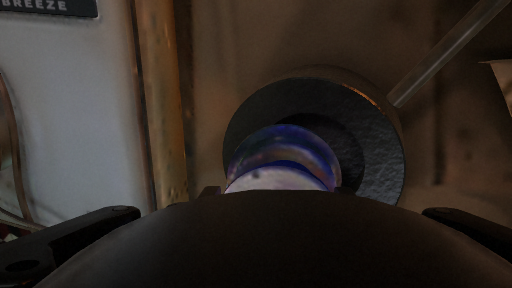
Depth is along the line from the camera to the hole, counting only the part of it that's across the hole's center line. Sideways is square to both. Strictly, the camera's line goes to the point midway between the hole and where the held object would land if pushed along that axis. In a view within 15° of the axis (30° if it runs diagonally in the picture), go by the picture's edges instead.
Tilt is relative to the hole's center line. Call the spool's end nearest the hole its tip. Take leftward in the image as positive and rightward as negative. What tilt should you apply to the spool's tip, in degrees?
-10°
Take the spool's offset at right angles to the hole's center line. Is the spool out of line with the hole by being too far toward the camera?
No
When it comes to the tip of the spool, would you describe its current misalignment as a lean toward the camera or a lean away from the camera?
Away
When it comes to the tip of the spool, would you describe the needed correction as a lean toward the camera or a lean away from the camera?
Toward
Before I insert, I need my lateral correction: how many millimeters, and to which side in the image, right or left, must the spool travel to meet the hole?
8.4 mm, right
